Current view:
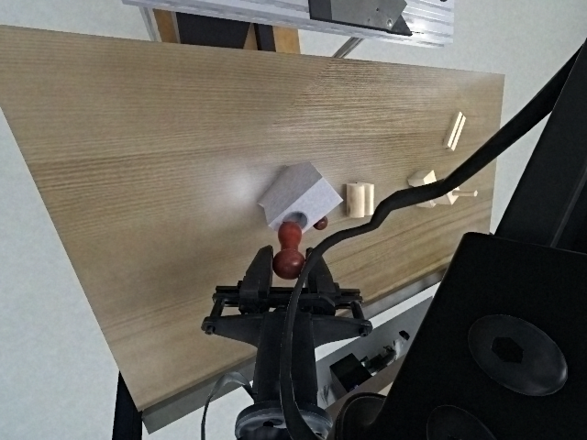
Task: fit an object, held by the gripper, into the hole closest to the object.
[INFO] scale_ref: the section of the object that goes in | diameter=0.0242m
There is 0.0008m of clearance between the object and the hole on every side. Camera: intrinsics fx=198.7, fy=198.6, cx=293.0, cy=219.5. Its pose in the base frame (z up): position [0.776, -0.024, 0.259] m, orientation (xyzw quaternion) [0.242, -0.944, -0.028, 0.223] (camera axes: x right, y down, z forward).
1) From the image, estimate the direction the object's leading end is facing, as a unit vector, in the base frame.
[-0.11, -0.54, -0.84]
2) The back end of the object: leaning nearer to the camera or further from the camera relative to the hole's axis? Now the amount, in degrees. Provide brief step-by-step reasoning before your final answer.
Leading end at (290, 230)
50 mm back along its center line: (289, 267)
If it were straight, that would be at (303, 267)
The difference has a component of 4.5 px nearer to the camera
At about 0.77 px/mm, that's 4.5 / 0.77 = 5.8 mm
Its back end leans asin(5.8 / 50) = 7° that way, so its leading end points further from the camera
Answer: Nearer, 7 degrees
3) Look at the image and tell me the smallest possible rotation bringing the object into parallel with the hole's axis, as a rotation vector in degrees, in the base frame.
[6, -11, 6]
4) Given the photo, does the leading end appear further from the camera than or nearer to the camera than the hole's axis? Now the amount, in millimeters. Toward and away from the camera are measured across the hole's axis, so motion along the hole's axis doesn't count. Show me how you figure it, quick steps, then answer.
Leading end at (290, 230), hole at (295, 222)
Gap along the axis ≈ 4.7 mm
Pushed straight in, it lands at (289, 227)
Its miss has a component of 2.4 px further from the camera
Scale that way ≈ 0.74 px/mm
Offset = 2.4 / 0.74 = 3.2 mm
Answer: Further, 3.2 mm
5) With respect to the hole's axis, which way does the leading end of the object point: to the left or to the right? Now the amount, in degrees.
Right, 12 degrees
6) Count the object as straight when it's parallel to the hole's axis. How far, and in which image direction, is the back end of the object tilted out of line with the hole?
12° to the left
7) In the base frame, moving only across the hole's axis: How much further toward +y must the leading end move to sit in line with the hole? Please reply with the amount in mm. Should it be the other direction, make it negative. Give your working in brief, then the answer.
Move to the right ≈ 7.8 mm, along [-0.58, -0.75, 0.31]
Move further from the camera ≈ -3.2 mm, along [-0.81, 0.48, -0.34]
y: 7.8 × -0.75 + -3.2 × 0.48 = -7.4 mm
Answer: -7.4
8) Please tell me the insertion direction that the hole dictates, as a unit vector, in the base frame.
[0.10, -0.45, -0.89]
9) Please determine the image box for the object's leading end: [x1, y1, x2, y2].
[278, 220, 301, 239]
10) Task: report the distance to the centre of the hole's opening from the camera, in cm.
20.5 cm
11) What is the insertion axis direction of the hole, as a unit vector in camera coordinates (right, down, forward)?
[-0.23, -0.58, 0.78]
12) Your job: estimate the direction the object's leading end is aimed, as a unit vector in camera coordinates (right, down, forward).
[0.00, -0.56, 0.83]
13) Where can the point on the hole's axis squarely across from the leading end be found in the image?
(296, 225)
